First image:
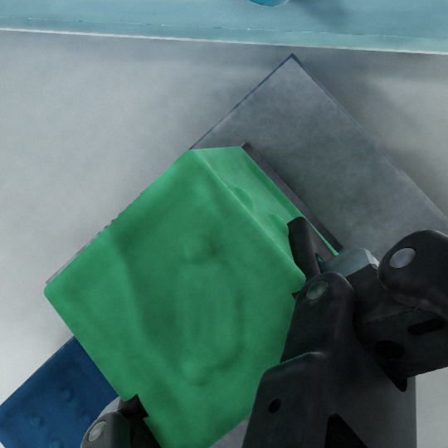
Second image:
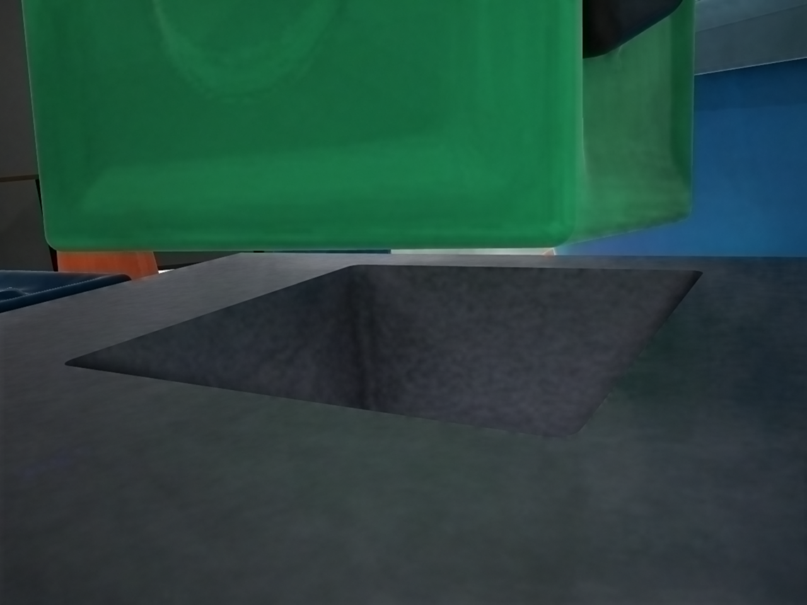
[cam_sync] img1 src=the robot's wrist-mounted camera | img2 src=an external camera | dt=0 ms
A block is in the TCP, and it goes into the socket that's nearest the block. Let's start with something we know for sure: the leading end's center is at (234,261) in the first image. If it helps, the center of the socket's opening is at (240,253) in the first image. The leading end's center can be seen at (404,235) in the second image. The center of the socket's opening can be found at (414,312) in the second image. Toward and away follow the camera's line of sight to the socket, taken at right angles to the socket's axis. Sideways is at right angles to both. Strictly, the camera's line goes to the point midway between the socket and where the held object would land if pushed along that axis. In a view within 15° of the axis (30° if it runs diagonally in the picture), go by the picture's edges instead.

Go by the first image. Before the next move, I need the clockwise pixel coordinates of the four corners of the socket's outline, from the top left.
(132,242), (246,139), (359,265), (235,363)
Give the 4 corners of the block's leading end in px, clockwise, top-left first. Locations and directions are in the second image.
(39,253), (344,230), (694,221), (567,250)
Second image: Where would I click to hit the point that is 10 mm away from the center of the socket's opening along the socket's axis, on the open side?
(406,227)
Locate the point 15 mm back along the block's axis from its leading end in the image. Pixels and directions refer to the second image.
(399,101)
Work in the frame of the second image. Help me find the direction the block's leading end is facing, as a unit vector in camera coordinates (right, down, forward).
[0.04, 0.99, 0.13]
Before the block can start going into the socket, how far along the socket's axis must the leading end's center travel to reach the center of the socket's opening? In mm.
9.0 mm
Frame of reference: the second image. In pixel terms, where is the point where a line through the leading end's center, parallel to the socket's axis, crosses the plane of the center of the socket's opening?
(411,311)
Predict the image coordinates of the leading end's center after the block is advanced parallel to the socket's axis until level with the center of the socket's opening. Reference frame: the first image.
(238,253)
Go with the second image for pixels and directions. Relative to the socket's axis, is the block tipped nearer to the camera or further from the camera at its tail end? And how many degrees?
6° further
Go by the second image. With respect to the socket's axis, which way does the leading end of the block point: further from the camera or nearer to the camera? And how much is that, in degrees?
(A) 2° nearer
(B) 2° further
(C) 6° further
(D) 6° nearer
D
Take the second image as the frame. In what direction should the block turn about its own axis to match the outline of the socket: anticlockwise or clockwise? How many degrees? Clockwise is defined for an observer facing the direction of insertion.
1° clockwise
